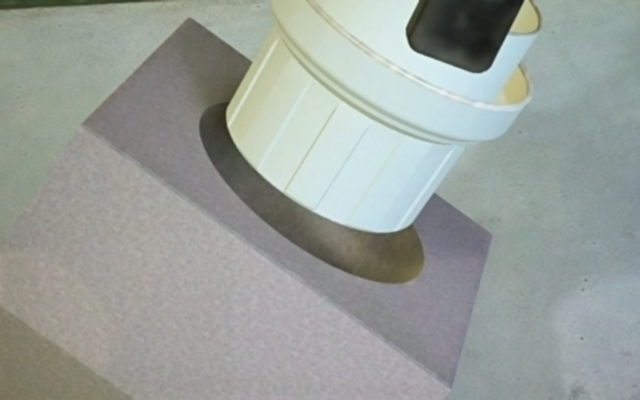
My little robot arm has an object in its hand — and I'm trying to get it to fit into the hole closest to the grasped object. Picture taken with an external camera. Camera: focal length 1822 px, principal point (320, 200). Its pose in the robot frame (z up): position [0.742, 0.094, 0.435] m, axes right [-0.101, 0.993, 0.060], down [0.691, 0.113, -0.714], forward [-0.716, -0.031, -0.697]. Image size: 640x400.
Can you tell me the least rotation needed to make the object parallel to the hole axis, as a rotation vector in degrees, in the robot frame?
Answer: [-4, -1, -1]
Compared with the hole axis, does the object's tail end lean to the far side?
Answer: No
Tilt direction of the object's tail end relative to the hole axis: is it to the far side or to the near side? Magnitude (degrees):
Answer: 2 deg to the near side
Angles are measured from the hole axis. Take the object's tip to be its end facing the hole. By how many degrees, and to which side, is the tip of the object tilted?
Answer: 4° to the right
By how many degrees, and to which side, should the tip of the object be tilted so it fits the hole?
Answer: 4° to the left
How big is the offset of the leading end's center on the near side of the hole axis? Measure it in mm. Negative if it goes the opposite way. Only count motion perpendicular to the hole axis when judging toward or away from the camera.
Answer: 2.2
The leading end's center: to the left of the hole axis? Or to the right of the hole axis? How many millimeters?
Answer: 2.8 mm left
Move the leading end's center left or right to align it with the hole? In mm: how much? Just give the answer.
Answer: 2.8 mm right
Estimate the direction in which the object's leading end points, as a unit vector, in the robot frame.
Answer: [0.28, -0.41, -0.87]
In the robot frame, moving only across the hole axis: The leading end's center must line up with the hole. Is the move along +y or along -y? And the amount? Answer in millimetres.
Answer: 2.7 mm +y
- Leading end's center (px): (319, 164)
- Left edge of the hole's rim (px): (205, 109)
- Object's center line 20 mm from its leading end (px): (357, 105)
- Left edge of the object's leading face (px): (228, 105)
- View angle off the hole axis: 68 deg
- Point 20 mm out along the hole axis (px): (355, 134)
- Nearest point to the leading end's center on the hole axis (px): (330, 168)
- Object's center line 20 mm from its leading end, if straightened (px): (362, 107)
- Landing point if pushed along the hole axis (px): (303, 186)
